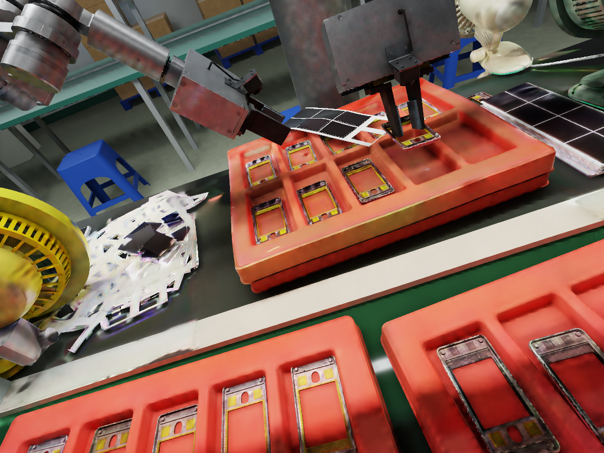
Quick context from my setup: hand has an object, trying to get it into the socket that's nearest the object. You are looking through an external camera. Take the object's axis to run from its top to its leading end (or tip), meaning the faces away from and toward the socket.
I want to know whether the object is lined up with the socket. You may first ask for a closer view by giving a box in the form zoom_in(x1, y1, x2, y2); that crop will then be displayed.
zoom_in(340, 70, 500, 230)
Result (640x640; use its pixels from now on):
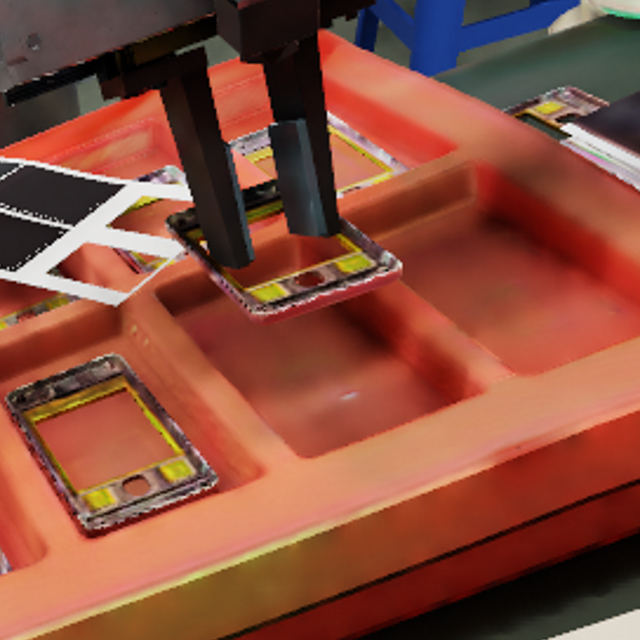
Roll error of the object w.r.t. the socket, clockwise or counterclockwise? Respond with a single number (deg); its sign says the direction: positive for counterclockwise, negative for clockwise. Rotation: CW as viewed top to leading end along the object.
-5
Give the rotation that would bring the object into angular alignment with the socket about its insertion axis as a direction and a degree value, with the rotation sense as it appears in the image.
anticlockwise 5 deg
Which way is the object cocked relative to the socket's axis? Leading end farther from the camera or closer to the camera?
Closer
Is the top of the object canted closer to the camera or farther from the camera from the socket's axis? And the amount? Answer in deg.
4° farther
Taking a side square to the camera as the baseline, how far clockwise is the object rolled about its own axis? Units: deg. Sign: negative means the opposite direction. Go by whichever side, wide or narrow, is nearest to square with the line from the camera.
-20
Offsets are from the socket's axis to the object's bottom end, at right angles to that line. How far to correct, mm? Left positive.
-8 mm
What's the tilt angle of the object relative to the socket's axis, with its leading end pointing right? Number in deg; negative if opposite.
2
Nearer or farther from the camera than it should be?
farther
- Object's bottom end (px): [274, 252]
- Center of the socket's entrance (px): [301, 333]
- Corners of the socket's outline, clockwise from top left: [147, 290], [297, 232], [491, 387], [305, 457]
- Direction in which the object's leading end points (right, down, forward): [0.30, 0.74, 0.60]
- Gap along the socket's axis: 31 mm
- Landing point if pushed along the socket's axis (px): [277, 328]
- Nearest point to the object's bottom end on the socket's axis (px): [298, 256]
